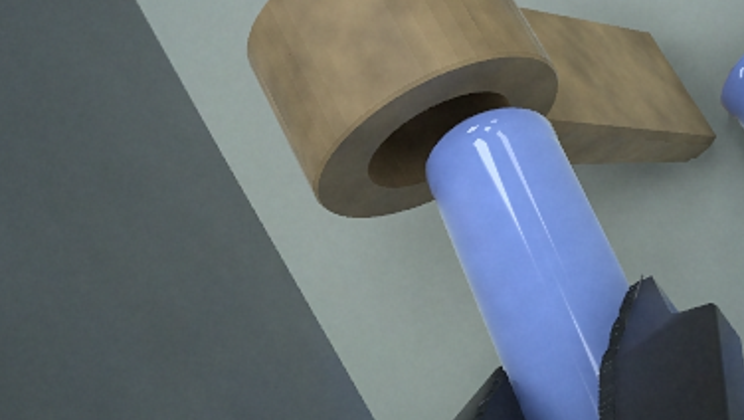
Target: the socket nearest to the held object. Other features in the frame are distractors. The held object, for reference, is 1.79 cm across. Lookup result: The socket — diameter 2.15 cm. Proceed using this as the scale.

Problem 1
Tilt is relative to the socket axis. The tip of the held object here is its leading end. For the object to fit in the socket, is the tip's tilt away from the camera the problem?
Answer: Yes
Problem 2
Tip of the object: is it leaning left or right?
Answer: Right.
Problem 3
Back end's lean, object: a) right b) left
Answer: b
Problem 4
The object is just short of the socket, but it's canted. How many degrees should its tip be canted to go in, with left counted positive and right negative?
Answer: +4°
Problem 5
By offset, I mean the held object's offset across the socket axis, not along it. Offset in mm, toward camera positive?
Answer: 2.7 mm
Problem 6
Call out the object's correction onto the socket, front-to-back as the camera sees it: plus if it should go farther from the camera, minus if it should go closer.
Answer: +2.7 mm
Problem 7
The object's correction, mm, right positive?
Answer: -5.0 mm
